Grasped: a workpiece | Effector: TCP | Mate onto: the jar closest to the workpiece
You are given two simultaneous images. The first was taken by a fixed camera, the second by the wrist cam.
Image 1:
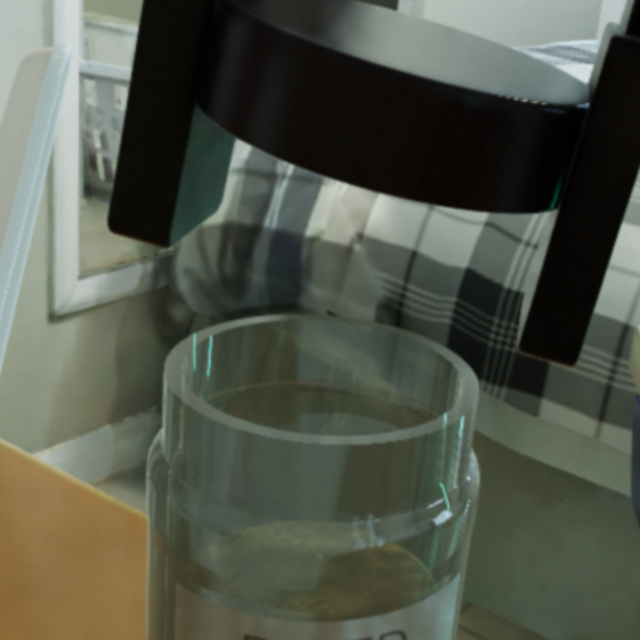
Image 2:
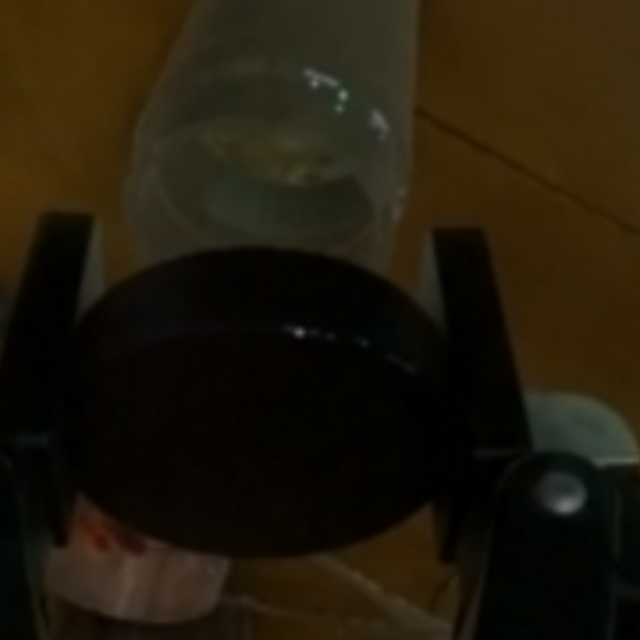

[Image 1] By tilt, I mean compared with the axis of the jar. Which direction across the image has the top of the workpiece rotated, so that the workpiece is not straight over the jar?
Right
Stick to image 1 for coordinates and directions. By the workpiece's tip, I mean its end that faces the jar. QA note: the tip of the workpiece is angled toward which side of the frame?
Left
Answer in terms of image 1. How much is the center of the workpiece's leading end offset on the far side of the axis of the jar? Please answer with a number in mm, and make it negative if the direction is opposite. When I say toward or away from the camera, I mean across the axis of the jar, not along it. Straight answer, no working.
1
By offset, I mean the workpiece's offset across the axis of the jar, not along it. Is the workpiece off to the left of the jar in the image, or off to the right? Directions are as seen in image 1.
It's off to the right.
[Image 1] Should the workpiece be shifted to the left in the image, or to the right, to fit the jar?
It should be shifted to the left.
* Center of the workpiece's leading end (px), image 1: (390, 143)
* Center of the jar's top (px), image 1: (326, 371)
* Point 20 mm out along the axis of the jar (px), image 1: (339, 217)
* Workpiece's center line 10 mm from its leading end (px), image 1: (411, 59)
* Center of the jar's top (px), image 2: (256, 229)
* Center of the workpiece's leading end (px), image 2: (257, 381)
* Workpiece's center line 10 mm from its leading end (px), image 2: (256, 448)
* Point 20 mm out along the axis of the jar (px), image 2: (230, 332)
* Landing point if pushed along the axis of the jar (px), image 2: (291, 222)
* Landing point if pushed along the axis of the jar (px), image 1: (367, 370)
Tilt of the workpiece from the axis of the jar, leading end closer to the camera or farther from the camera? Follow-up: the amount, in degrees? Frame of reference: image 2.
Farther, 1 degree
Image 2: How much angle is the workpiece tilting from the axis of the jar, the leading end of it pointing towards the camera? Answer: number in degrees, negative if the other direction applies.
-1
